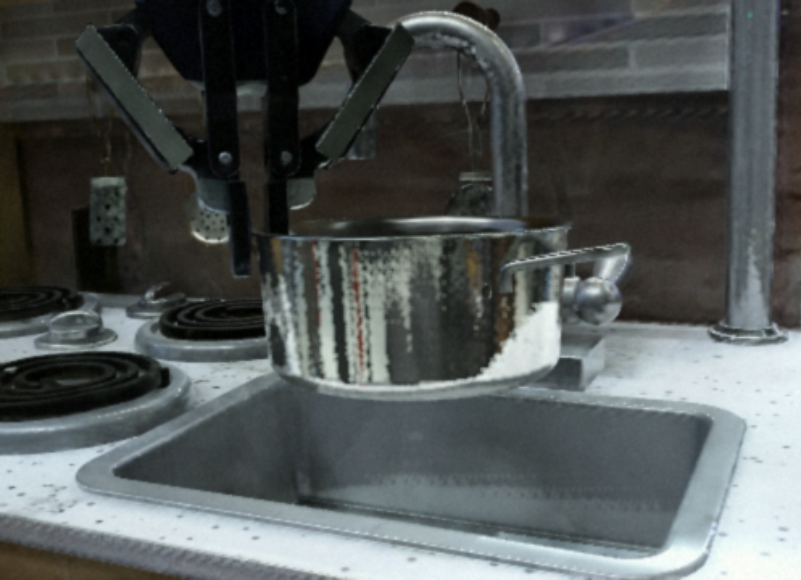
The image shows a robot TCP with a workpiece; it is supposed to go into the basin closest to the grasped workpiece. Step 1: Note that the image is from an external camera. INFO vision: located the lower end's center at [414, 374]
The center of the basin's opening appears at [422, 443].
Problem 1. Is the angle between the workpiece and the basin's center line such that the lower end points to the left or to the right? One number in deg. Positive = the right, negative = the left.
-1
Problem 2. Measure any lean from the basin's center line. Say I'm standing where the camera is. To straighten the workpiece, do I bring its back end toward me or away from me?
Toward
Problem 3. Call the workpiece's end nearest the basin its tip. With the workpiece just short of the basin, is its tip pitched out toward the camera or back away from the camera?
Out toward the camera
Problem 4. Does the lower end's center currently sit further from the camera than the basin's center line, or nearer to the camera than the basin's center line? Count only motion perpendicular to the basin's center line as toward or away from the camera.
nearer
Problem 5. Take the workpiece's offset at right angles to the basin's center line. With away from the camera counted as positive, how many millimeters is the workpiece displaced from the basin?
-16.1 mm
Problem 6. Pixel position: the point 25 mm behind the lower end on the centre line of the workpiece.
[412, 314]
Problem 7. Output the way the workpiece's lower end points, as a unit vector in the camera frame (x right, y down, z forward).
[0.03, 0.99, 0.12]
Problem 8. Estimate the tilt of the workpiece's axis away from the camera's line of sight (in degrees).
78°
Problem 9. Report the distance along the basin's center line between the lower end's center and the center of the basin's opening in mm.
35.8 mm
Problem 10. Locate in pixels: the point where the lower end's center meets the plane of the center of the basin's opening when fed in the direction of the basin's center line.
[417, 456]
